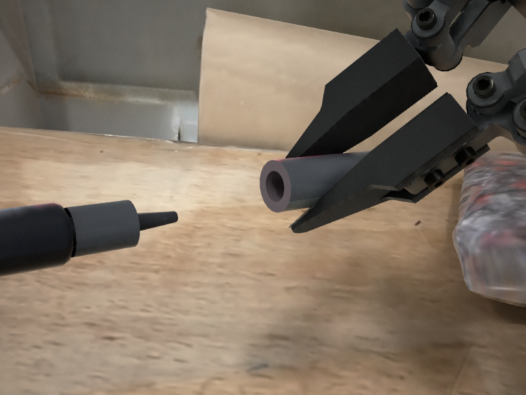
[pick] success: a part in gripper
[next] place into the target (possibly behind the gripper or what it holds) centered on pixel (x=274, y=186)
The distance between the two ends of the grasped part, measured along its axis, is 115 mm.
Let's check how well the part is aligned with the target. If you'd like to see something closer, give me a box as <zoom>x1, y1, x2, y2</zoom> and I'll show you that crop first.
<zoom>10, 70, 310, 370</zoom>
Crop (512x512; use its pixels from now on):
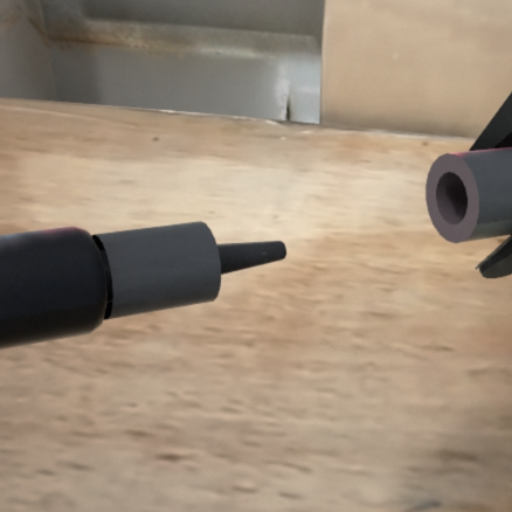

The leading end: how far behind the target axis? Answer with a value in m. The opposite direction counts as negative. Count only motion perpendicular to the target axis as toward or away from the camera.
-0.0005

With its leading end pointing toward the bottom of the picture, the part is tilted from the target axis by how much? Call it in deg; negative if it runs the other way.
0

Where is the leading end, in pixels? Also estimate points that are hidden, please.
[283, 250]

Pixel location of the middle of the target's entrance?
[451, 198]

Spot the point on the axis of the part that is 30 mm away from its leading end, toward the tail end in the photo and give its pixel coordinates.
[79, 280]

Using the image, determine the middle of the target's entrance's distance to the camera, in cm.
16.6 cm

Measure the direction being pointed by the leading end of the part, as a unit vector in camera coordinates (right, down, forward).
[0.82, -0.12, 0.56]

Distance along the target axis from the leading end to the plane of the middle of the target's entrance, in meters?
0.0326 m

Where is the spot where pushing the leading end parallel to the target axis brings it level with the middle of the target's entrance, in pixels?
[456, 224]
